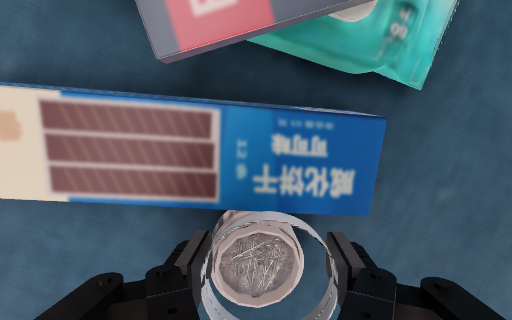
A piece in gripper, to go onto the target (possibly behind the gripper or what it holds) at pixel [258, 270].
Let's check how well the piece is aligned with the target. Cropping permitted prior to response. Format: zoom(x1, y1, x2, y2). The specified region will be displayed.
zoom(120, 80, 360, 320)
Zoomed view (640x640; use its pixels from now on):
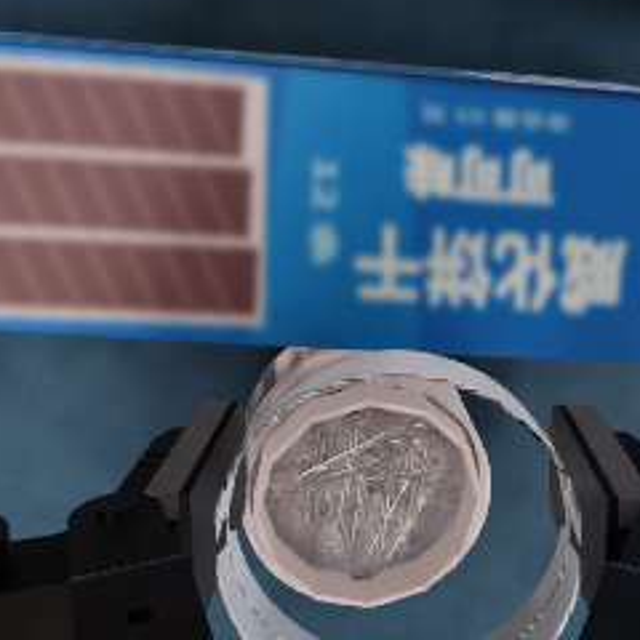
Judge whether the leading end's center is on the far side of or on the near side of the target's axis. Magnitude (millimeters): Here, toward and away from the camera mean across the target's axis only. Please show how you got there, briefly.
Leading end at (396, 508), target at (370, 507)
Gap along the axis ≈ 33.1 mm
Pushed straight on, it lands at (373, 418)
Its miss has a component of 85.3 px to the near side
Scale that way ≈ 4.16 px/mm
Offset = 85.3 / 4.16 = 20.5 mm
Answer: 20.5 mm to the near side
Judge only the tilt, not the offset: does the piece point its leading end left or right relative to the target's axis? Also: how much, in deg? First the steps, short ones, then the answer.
Leading end at (396, 508)
10 mm back along its center line: (396, 540)
If it were straight, that would be at (405, 544)
The difference has a component of 7.7 px left
At about 6.21 px/mm, that's 7.7 / 6.21 = 1.2 mm
Its tail end leans asin(1.2 / 10) = 7° that way, so its leading end points right
Answer: 7 degrees right
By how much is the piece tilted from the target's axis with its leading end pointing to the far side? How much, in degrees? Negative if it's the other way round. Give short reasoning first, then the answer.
Leading end at (396, 508)
10 mm back along its center line: (396, 540)
If it were straight, that would be at (405, 544)
The difference has a component of 6.0 px to the near side
At about 5.4 px/mm, that's 6.0 / 5.4 = 1.1 mm
Its tail end leans asin(1.1 / 10) = 6° that way, so its leading end points to the far side
Answer: 6
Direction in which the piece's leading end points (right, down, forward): [0.04, -0.15, 0.99]
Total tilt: 10 degrees
